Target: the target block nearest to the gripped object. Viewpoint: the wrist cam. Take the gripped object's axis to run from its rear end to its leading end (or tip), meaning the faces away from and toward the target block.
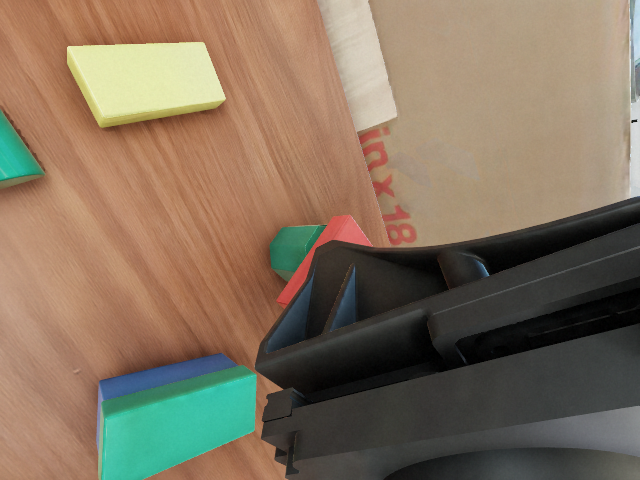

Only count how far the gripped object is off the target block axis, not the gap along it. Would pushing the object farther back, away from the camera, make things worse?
No
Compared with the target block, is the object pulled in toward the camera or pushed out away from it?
Pulled in
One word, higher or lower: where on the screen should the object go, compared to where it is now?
higher
